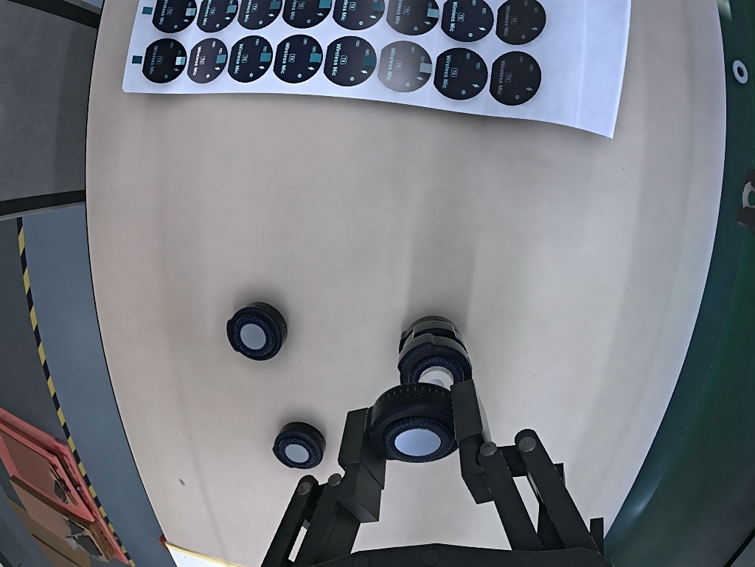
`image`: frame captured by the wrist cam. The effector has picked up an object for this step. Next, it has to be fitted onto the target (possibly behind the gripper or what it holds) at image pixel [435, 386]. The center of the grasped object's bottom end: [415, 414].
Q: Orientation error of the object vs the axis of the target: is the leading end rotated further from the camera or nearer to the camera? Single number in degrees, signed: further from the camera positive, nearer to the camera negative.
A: -14
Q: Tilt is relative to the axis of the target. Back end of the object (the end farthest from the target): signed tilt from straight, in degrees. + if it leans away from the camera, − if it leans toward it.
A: 14°
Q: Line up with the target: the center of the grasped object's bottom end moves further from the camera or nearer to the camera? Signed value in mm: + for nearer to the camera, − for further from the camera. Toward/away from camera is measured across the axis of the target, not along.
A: -5.9
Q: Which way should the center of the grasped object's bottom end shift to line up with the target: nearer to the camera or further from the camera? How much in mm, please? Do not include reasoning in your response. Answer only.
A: Further, 5.9 mm
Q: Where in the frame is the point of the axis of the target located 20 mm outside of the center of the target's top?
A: [437, 415]
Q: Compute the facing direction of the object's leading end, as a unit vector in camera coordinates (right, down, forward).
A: [0.08, -0.49, 0.87]
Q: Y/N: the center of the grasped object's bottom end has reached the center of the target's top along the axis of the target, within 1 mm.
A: No
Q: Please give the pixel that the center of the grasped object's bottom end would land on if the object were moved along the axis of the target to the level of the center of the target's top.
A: [415, 374]
